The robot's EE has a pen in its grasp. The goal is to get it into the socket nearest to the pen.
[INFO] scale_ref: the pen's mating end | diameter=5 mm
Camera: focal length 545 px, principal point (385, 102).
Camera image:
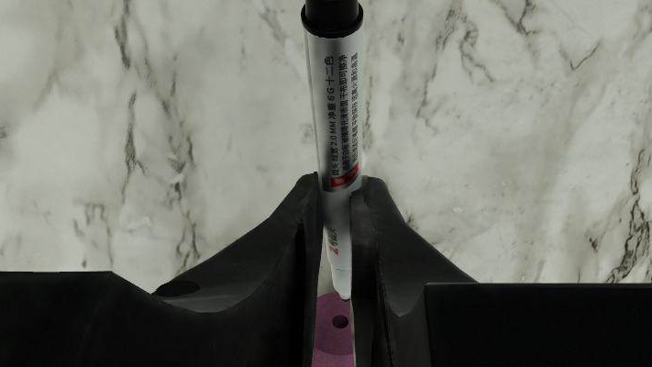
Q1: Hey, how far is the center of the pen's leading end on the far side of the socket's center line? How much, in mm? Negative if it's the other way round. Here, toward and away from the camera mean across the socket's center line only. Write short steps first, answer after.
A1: Leading end at (346, 301), socket at (340, 321)
Gap along the axis ≈ 18.4 mm
Pushed straight in, it lands at (341, 336)
Its miss has a component of 14.4 px closer to the camera
Scale that way ≈ 2.23 px/mm
Offset = 14.4 / 2.23 = 6.5 mm
So: -6.5
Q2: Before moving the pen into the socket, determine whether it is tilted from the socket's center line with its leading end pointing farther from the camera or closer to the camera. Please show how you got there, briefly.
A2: If it were straight, the pen would be seen about 42° from end-on
It's seen about 22° from end-on
Its back end leans 42 - 22 = 20° closer to the camera, so its leading end points farther from the camera
So: farther
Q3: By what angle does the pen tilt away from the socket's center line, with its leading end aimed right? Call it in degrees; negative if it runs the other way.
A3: 4
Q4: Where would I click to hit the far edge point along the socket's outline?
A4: (341, 315)
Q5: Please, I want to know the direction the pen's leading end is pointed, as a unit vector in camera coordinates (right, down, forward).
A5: [-0.03, 0.66, 0.75]
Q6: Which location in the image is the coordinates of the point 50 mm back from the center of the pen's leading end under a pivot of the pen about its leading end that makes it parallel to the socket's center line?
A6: (359, 188)
